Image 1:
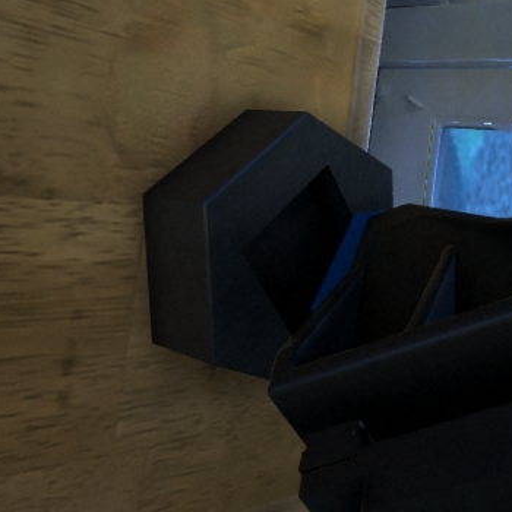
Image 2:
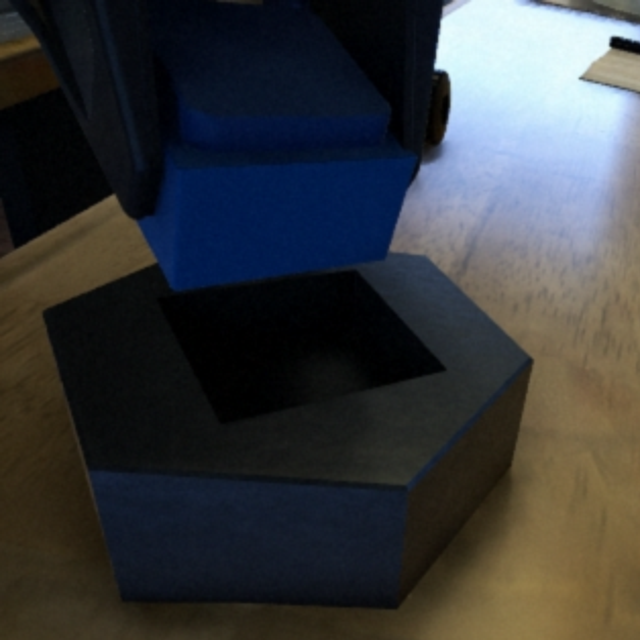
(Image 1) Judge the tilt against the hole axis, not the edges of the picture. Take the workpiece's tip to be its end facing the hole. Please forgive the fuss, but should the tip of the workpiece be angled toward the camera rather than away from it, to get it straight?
No

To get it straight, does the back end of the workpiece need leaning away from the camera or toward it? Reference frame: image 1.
Toward the camera

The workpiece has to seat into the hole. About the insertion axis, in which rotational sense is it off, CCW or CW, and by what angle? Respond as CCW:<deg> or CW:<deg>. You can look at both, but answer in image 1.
CCW:4.8

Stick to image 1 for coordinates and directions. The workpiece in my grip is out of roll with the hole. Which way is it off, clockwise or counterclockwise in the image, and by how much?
Counterclockwise, by 4.8°.

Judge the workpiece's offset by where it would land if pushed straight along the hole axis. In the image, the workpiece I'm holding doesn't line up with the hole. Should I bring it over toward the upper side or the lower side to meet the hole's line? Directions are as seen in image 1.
upper

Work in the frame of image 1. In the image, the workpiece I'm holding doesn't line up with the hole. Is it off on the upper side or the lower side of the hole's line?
lower

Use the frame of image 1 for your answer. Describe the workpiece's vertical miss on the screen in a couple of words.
Too far down

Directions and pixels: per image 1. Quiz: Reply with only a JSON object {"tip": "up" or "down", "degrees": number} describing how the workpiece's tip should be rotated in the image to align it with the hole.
{"tip": "up", "degrees": 14.7}

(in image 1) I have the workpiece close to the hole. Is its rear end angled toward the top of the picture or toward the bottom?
Top

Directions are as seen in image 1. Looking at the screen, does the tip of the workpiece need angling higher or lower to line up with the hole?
Higher
